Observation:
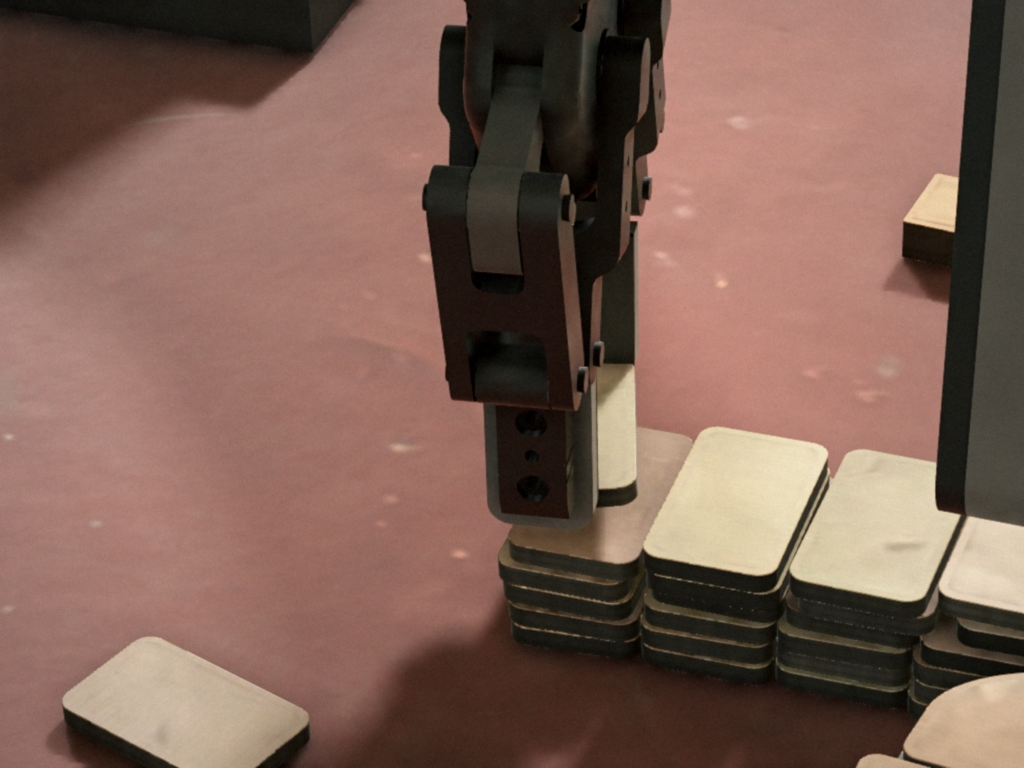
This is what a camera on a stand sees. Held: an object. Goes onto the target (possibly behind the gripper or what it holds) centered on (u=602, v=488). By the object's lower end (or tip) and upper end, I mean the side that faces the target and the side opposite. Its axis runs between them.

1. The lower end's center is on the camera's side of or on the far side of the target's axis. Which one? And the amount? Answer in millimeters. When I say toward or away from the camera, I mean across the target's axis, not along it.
Far side, 0.5 mm
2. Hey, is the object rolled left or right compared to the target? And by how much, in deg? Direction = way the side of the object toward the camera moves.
Right, 18°
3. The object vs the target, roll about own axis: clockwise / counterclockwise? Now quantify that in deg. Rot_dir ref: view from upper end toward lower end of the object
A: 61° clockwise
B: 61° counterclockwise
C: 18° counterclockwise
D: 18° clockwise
C
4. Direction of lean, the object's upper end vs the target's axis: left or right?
Left
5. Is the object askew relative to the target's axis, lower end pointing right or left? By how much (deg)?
Right, 4°
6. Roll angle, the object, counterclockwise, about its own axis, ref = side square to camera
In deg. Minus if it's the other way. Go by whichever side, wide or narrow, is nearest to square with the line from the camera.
-4
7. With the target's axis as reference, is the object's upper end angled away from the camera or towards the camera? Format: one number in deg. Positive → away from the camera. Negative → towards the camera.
+1
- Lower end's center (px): (569, 443)
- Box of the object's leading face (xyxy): [499, 375, 638, 515]
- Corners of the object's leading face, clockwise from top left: (504, 385), (635, 375), (638, 505), (499, 515)
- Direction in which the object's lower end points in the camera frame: [0.10, 0.82, 0.56]
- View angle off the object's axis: 55°
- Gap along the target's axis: 11.7 mm
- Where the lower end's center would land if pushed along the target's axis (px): (570, 487)
